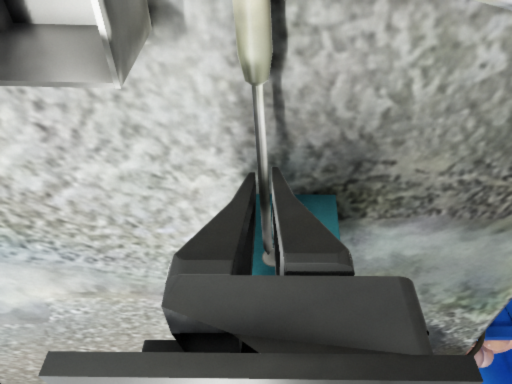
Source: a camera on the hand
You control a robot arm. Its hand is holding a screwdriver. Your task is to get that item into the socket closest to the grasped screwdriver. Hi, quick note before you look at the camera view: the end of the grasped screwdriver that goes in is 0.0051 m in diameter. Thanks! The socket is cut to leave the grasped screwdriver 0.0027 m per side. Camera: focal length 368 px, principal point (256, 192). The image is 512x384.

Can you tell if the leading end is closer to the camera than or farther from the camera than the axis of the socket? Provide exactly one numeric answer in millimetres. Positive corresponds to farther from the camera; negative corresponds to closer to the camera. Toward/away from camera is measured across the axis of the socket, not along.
0
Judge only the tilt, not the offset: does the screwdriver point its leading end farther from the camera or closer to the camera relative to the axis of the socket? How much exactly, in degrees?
Closer, 15°
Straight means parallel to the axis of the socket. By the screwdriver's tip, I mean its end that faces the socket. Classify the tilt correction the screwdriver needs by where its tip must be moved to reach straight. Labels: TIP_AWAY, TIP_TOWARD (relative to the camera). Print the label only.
TIP_AWAY
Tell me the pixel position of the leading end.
(268, 254)
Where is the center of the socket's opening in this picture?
(273, 257)
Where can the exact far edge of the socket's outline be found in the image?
(272, 248)
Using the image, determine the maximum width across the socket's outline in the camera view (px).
20 px
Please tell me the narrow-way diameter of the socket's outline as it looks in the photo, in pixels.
16 px
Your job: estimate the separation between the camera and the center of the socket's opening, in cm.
19.9 cm
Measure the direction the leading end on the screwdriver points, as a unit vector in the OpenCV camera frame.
[0.07, 0.87, 0.50]
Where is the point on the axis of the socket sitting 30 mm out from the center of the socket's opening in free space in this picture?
(270, 220)
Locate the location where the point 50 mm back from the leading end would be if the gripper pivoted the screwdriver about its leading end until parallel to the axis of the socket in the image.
(263, 186)
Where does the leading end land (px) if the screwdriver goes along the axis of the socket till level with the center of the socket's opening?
(268, 256)
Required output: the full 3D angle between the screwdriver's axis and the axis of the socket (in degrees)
15°
